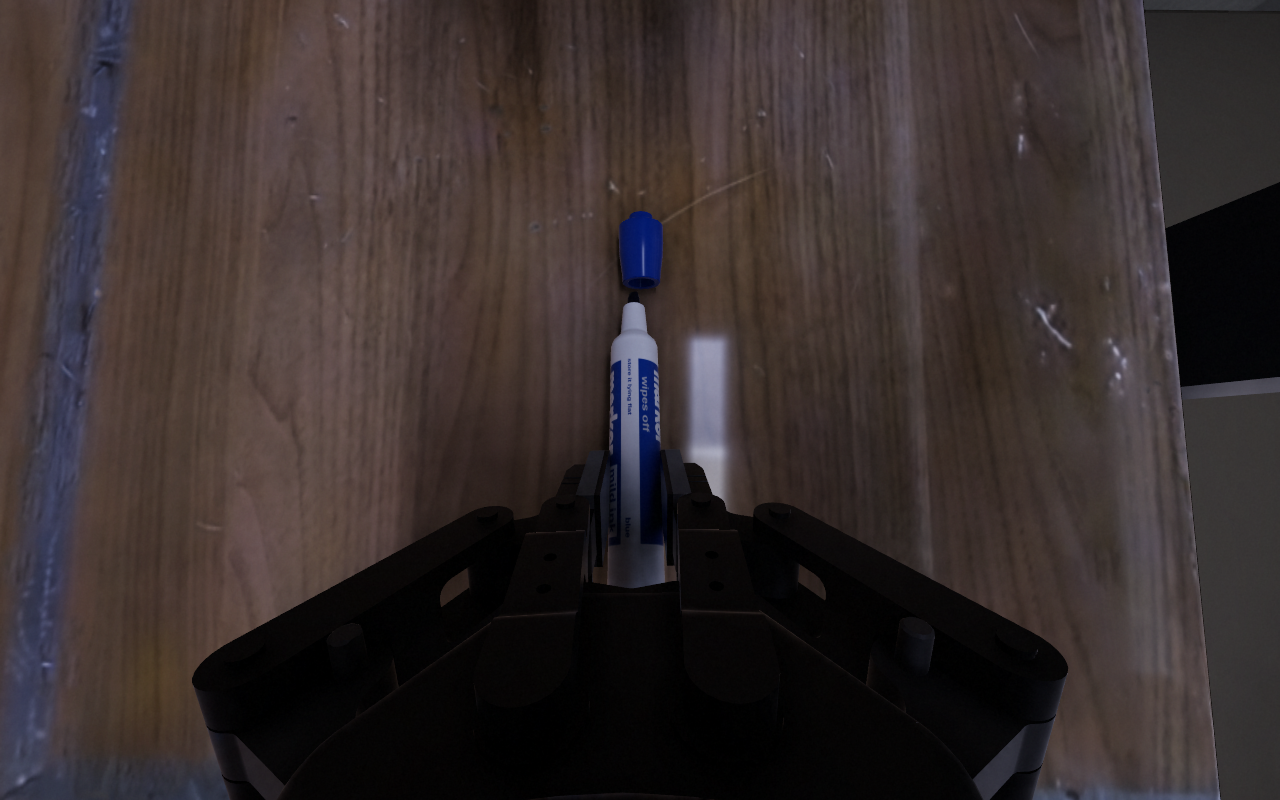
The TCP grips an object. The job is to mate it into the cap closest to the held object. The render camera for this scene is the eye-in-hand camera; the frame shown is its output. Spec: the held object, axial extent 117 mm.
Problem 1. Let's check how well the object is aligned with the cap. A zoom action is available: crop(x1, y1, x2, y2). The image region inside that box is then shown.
crop(570, 240, 690, 360)
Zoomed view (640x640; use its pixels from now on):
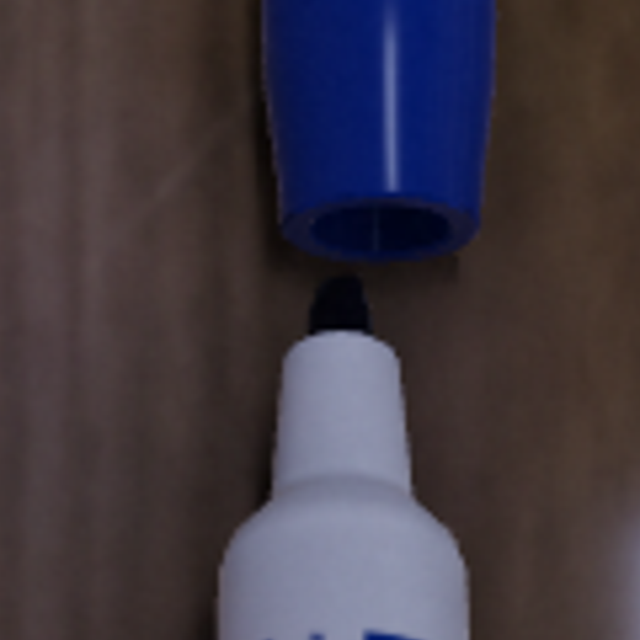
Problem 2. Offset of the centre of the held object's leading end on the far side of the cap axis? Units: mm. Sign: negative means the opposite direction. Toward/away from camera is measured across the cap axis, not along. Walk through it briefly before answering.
Leading end at (332, 272), cap at (381, 231)
Gap along the axis ≈ 2.1 mm
Pushed straight in, it lands at (332, 246)
Its miss has a component of 14.6 px further from the camera
Scale that way ≈ 4.5 px/mm
Offset = 14.6 / 4.5 = 3.2 mm
So: 3.2
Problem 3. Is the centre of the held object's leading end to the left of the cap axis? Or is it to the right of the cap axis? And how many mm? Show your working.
Leading end at (332, 272), cap at (381, 231)
Gap along the axis ≈ 2.1 mm
Pushed straight in, it lands at (332, 246)
Its miss has a component of 48.5 px to the left
Scale that way ≈ 13.05 px/mm
Offset = 48.5 / 13.05 = 3.7 mm
So: 3.7 mm left
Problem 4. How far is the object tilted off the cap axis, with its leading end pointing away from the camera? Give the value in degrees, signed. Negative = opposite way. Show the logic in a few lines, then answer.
If it were straight, the object would be seen about 71° from end-on
It's seen about 54° from end-on
Its rear end leans 71 - 54 = 17° nearer to the camera, so its leading end points further from the camera
So: 17
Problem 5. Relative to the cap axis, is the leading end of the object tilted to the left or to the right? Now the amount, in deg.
0°
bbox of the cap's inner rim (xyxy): [312, 206, 451, 255]
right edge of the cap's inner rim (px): (451, 230)
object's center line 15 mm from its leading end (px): (334, 439)
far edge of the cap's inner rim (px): (380, 255)
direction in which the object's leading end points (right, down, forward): [-0.01, -0.92, 0.38]
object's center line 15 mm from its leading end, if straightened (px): (334, 463)
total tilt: 17°
